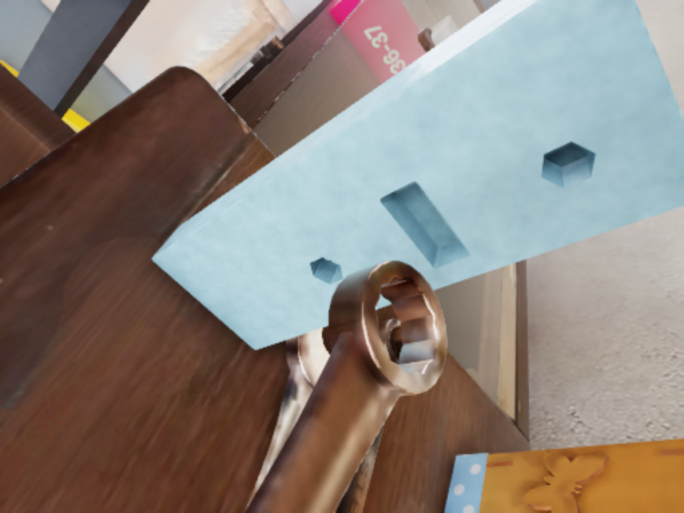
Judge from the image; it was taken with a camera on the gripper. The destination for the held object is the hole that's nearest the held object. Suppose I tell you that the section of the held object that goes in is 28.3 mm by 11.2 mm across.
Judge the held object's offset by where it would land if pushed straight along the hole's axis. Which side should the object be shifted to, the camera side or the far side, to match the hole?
The far side, 2 mm.

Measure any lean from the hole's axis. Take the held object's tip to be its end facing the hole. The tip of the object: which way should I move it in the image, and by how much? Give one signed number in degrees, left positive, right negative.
10°

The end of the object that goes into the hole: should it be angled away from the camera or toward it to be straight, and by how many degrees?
Toward the camera, 2°
